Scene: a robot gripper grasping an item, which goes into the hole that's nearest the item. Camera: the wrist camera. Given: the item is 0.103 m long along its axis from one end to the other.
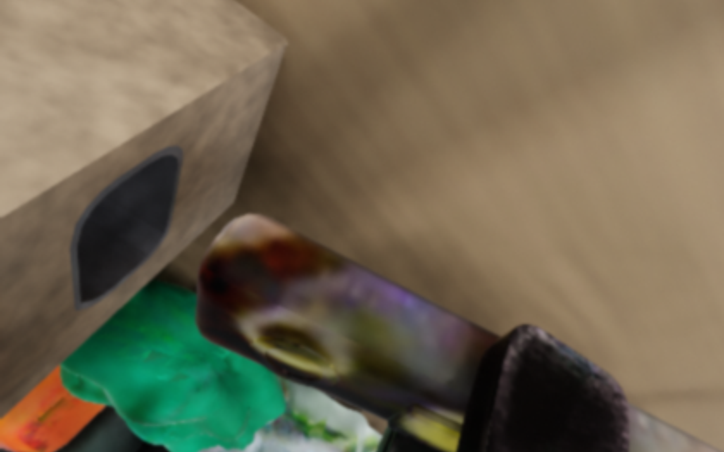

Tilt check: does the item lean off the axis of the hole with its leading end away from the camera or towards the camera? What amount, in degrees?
1° away

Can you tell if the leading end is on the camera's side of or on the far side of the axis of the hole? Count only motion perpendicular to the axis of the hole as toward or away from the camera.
Camera's side

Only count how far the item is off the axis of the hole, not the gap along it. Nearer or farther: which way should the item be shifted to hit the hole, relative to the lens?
Farther

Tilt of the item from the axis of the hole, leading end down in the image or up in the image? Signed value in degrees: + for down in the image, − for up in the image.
6

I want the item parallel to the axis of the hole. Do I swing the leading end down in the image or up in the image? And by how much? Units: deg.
6° up

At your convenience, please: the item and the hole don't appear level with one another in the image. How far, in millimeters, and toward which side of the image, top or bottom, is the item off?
Toward the top, 1.6 mm

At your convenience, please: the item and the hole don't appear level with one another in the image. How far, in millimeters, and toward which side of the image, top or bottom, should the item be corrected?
Toward the bottom, 1.6 mm

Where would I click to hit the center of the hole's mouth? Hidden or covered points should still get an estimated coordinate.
(129, 231)

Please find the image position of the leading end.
(210, 268)

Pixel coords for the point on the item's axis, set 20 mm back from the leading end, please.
(329, 325)

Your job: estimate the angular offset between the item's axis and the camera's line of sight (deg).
78

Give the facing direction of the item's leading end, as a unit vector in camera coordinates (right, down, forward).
[-0.86, -0.46, -0.20]

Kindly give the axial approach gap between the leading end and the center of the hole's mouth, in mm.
16.5

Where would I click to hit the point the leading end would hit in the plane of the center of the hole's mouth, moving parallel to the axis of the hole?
(107, 205)
